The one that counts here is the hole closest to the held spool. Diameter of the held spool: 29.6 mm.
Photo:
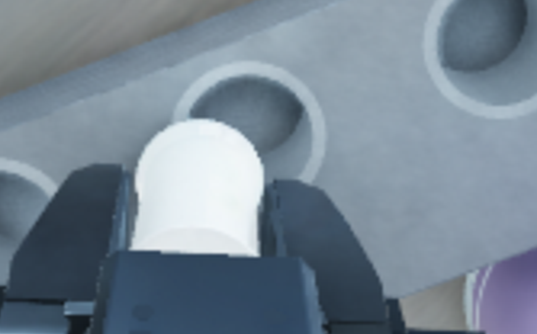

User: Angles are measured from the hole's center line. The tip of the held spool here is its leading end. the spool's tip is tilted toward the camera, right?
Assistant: yes

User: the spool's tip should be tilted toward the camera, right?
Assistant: no

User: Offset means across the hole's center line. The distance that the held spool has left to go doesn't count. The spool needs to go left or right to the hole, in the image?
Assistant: Right

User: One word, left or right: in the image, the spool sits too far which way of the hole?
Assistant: left

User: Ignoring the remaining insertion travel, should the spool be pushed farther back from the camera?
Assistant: No.

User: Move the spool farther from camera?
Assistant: No

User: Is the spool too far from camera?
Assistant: Yes
